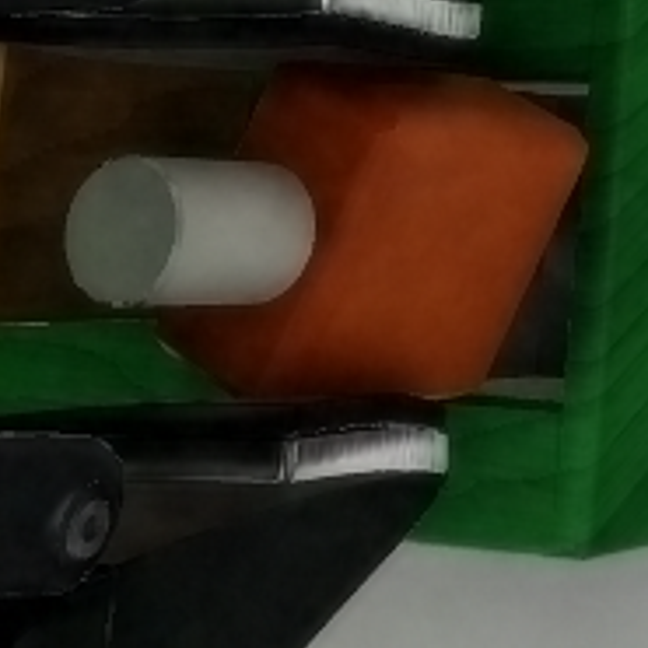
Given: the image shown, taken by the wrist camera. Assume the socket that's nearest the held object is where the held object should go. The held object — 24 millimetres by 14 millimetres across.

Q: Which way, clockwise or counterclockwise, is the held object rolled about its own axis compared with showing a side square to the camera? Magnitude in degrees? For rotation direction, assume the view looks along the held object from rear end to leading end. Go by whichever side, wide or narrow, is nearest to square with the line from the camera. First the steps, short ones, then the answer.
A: Across its leading end, its midline runs from x=428, y=362 to x=545, y=110
Square to the camera, that would run from x=476, y=377 to x=497, y=97
So it's rolled about 25° clockwise
Answer: Clockwise, 25 degrees

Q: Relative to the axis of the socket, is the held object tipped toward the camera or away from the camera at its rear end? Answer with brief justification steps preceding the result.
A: If it were straight, the held object would be seen about 42° from end-on
It's seen about 39° from end-on
Its rear end leans 42 - 39 = 3° toward the camera, so its leading end points away from the camera
Answer: Toward

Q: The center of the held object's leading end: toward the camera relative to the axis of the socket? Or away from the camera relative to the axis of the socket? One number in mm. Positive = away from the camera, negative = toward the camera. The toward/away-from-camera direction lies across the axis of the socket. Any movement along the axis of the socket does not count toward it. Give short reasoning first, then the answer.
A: Leading end at x=487, y=236, socket at x=491, y=236
Gap along the axis ≈ 0.6 mm
Pushed straight in, it lands at x=492, y=236
Its miss has a component of 0.7 px toward the camera
Scale that way ≈ 9.68 px/mm
Offset = 0.7 / 9.68 = 0.1 mm
Answer: -0.1

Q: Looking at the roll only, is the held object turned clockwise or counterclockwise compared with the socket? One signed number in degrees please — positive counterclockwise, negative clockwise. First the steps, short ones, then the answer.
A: Across its leading end, its midline runs from x=428, y=362 to x=545, y=110
Matched to the socket, that would run from x=473, y=377 to x=500, y=97
So it's rolled about 24° clockwise
Answer: -24

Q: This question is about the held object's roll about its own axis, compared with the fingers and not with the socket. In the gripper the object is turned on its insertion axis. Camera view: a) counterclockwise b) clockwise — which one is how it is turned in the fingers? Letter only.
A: b
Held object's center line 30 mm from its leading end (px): x=193, y=231
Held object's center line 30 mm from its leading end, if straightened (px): x=178, y=234
